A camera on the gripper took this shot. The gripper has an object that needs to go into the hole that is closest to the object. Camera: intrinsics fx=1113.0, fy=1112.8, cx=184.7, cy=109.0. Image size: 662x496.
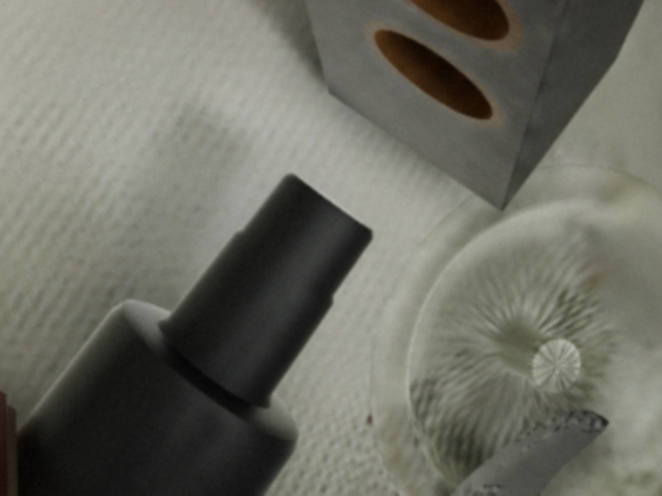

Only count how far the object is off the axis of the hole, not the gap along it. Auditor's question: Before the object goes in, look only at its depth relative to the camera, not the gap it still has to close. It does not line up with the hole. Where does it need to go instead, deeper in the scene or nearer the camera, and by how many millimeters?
Nearer the camera, 8.4 mm
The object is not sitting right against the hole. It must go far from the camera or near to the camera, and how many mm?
Near to the camera, by 8.4 mm.
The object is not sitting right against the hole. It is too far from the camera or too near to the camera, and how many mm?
Too far from the camera, by 8.4 mm.
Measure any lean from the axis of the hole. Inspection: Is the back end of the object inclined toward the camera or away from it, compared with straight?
The back end is inclined 9° away from the camera.
